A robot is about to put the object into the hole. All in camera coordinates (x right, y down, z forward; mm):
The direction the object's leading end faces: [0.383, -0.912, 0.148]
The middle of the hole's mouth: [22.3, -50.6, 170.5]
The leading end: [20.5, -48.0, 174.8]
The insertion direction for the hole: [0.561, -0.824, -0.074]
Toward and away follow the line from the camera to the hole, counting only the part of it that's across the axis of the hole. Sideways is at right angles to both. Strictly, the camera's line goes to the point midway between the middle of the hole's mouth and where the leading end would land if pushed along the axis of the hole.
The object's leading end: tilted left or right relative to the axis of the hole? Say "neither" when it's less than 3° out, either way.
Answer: Left
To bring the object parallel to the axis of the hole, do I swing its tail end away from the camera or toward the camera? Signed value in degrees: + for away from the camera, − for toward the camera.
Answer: 14
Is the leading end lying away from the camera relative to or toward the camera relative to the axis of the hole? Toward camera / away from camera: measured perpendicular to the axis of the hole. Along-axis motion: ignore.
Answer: Away
